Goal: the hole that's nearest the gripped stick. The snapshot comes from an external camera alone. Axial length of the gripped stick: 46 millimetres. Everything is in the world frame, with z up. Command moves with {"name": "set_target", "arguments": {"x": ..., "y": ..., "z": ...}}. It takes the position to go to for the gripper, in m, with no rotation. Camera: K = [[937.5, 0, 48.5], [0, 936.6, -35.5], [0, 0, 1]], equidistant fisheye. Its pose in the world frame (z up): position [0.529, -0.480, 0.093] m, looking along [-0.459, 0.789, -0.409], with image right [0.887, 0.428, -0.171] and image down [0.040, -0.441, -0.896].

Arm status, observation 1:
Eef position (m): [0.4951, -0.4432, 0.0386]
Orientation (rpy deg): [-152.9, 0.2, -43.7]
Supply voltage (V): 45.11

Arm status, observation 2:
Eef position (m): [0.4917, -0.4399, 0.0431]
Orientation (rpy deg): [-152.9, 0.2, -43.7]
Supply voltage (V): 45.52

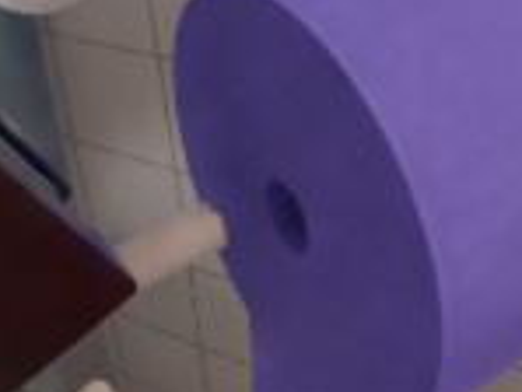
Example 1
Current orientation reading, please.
[-152.9, 0.2, -43.7]
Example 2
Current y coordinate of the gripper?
-0.4399
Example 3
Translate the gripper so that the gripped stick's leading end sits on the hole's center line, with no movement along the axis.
{"name": "set_target", "arguments": {"x": 0.4936, "y": -0.4417, "z": 0.0431}}
